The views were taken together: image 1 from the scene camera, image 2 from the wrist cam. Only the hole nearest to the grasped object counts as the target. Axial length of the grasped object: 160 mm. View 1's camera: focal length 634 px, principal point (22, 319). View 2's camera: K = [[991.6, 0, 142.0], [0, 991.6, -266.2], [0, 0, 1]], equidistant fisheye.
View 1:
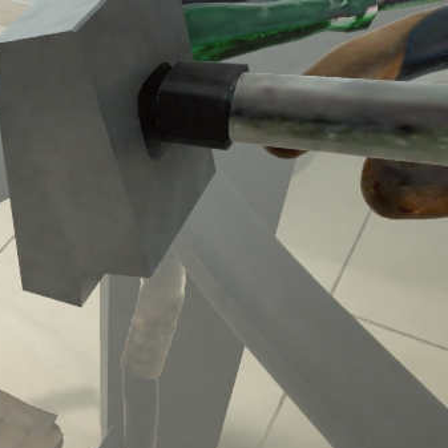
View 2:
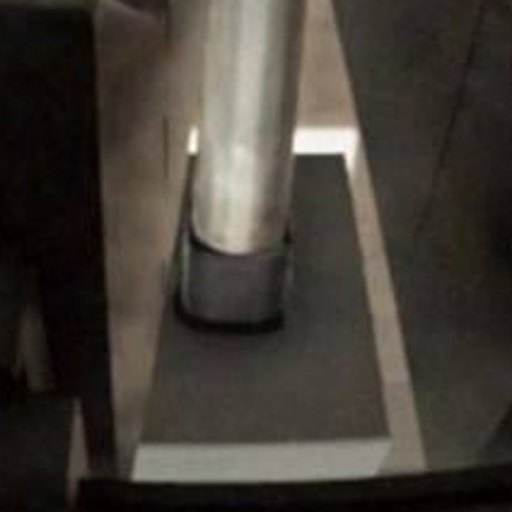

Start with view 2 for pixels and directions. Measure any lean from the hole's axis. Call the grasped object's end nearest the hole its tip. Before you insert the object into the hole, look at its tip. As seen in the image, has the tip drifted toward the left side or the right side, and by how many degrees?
The right side, 3 degrees
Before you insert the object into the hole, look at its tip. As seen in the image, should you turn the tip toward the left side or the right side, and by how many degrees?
The left side, 3 degrees
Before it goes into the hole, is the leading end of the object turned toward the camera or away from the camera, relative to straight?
toward
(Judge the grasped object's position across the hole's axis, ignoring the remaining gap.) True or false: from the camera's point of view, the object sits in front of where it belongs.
True
